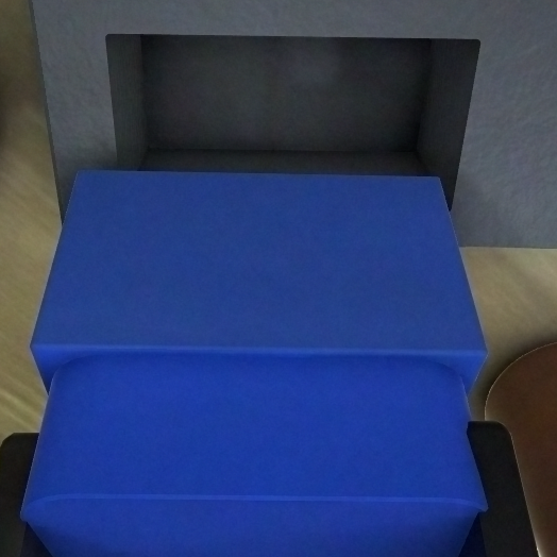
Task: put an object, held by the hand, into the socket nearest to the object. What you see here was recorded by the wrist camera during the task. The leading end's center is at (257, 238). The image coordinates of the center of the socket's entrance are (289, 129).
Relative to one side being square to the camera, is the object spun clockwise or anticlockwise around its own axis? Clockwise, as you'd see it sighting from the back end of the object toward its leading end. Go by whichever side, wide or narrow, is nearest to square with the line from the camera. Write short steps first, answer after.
Across its leading end, its midline runs from (90, 235) to (422, 241)
Square to the camera, that would run from (91, 238) to (423, 238)
So it's rolled about 2° clockwise
Final answer: clockwise

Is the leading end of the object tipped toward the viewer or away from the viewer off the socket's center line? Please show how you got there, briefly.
If it were straight, the object would be seen about 26° from end-on
It's seen about 44° from end-on
Its back end leans 44 - 26 = 18° away from the viewer, so its leading end points toward the viewer
Final answer: toward

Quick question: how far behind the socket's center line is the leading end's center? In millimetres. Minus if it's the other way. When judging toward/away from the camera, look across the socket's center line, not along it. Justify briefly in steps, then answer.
Leading end at (257, 238), socket at (289, 129)
Gap along the axis ≈ 5.5 mm
Pushed straight in, it lands at (257, 225)
Its miss has a component of 95.3 px away from the viewer
Scale that way ≈ 5.02 px/mm
Offset = 95.3 / 5.02 = 19.0 mm
Final answer: 19.0

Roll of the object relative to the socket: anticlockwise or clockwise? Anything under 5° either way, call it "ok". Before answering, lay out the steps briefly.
Across its leading end, its midline runs from (90, 235) to (422, 241)
Matched to the socket, that would run from (91, 237) to (422, 239)
So it's rolled about 1° clockwise
Final answer: ok

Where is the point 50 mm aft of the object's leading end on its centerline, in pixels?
(257, 485)

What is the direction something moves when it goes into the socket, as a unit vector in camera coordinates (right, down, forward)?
[0.01, -0.52, 0.85]

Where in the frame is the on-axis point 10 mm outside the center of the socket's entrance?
(291, 147)
